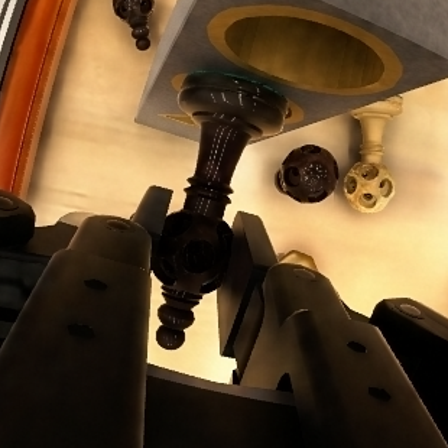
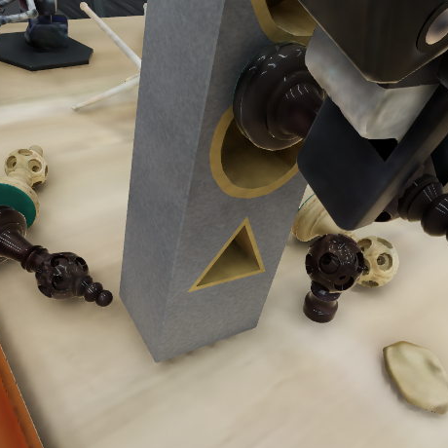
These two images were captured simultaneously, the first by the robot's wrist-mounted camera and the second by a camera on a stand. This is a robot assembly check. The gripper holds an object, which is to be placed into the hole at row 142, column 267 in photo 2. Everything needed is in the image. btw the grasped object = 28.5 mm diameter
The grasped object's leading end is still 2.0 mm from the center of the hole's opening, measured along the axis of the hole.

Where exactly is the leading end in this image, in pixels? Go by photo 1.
(237, 90)
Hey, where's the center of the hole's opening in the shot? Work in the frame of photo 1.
(237, 100)
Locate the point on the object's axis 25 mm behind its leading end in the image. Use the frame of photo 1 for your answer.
(211, 184)
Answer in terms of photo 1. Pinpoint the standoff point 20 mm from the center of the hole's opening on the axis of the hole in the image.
(219, 166)
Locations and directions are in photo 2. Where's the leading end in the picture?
(274, 91)
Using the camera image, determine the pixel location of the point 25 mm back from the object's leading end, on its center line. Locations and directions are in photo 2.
(332, 135)
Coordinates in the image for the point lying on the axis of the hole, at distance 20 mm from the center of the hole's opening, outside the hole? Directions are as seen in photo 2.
(308, 176)
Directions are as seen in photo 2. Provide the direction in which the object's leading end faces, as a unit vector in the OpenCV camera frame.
[-0.55, -0.61, 0.58]
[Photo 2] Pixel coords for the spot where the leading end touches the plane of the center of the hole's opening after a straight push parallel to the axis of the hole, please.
(270, 88)
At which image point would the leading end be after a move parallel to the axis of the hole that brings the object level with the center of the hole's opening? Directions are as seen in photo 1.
(239, 83)
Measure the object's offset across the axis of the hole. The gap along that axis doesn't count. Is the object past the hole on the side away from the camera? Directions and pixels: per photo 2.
No
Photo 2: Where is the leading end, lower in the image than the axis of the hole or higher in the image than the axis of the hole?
Higher
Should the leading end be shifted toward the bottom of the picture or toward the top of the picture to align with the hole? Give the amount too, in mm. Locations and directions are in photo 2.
12.4 mm down
